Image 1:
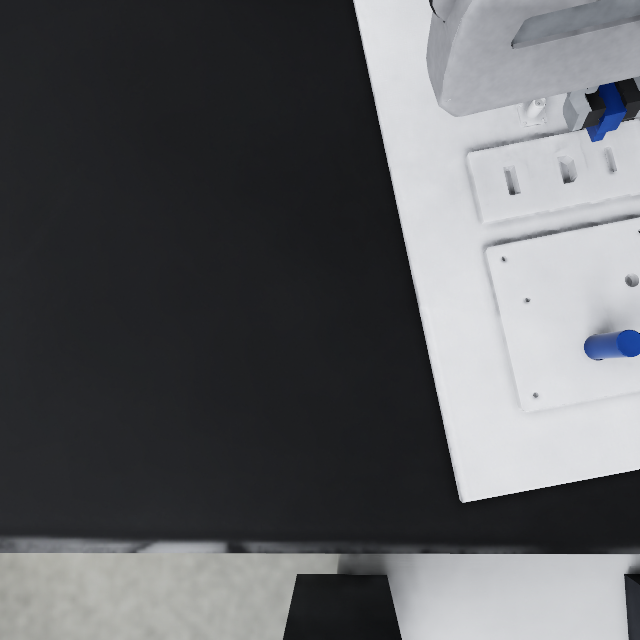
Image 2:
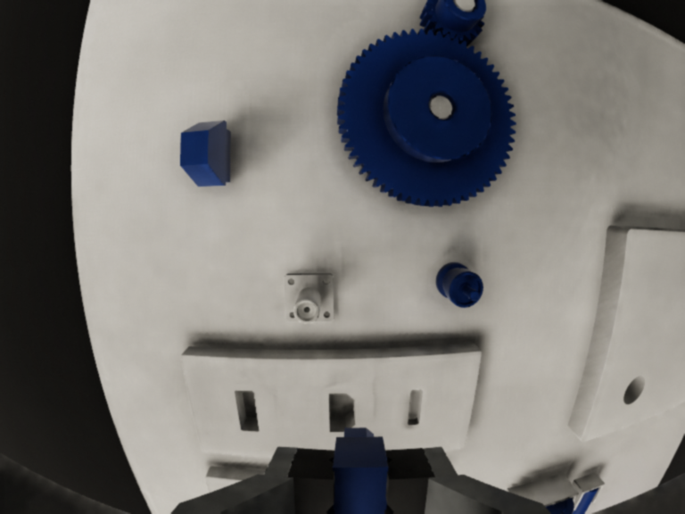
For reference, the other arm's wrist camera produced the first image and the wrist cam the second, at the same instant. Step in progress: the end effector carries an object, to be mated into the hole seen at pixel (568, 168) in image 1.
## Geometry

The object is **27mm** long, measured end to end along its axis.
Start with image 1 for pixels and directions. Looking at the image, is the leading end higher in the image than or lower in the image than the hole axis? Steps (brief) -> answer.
Leading end at (594, 129), hole at (568, 168)
Gap along the axis ≈ 34.9 mm
Pushed straight in, it lands at (569, 153)
Its miss has a component of 15.9 px toward the top of the picture
Scale that way ≈ 1.47 px/mm
Offset = 15.9 / 1.47 = 10.8 mm
Answer: Higher
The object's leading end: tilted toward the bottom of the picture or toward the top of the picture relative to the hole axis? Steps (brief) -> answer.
Leading end at (594, 129)
20 mm back along its center line: (605, 106)
If it were straight, that would be at (610, 113)
The difference has a component of 7.7 px toward the top of the picture
At about 1.7 px/mm, that's 7.7 / 1.7 = 4.5 mm
Its tail end leans asin(4.5 / 20) = 13° that way, so its leading end points toward the bottom of the picture
Answer: Down
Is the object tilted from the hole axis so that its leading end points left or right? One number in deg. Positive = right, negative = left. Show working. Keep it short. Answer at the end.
Leading end at (594, 129)
20 mm back along its center line: (605, 106)
If it were straight, that would be at (610, 113)
The difference has a component of 3.9 px left
At about 1.81 px/mm, that's 3.9 / 1.81 = 2.2 mm
Its tail end leans asin(2.2 / 20) = 6° that way, so its leading end points right
Answer: 6
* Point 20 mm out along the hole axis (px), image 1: (581, 156)
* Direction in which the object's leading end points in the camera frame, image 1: [0.14, 0.32, 0.94]
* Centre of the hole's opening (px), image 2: (342, 413)
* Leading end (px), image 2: (359, 452)
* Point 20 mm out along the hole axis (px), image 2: (344, 446)
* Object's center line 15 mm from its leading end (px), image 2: (359, 479)
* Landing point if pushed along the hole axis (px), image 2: (352, 391)
